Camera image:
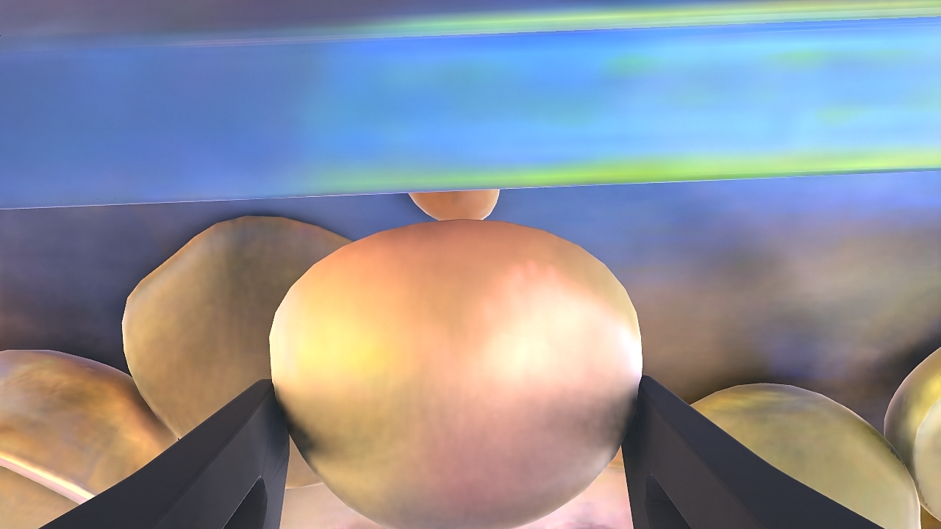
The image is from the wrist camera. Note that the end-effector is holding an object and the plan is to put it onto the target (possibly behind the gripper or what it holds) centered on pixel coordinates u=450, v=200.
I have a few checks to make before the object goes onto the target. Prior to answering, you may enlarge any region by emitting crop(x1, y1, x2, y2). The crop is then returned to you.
crop(240, 39, 730, 529)
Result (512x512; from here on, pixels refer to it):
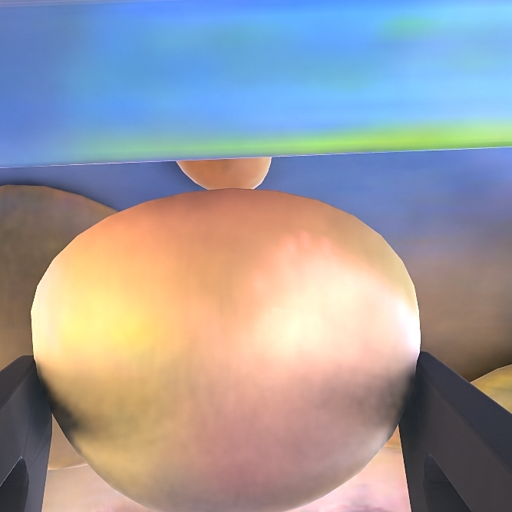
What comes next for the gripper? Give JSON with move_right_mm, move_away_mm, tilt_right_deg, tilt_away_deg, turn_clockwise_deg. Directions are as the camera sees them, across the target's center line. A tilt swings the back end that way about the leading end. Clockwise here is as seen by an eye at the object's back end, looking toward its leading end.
{"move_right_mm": -0.3, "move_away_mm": -1.5, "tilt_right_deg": 1, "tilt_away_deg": -1, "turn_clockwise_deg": 0}
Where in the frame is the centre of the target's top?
(220, 168)
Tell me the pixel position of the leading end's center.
(228, 331)
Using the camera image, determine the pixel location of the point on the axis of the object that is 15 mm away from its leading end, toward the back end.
(230, 420)
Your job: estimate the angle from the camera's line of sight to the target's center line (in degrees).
38.5
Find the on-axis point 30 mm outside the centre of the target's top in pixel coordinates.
(225, 292)
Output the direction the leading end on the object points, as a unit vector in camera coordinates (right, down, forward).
[-0.03, -0.69, 0.72]
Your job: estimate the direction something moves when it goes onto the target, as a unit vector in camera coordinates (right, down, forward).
[-0.04, -0.69, 0.73]
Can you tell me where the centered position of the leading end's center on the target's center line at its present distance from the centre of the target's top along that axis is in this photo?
(226, 325)
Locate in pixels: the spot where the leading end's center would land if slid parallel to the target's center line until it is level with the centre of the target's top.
(222, 175)
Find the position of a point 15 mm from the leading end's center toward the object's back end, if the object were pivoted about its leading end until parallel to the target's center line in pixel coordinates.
(232, 419)
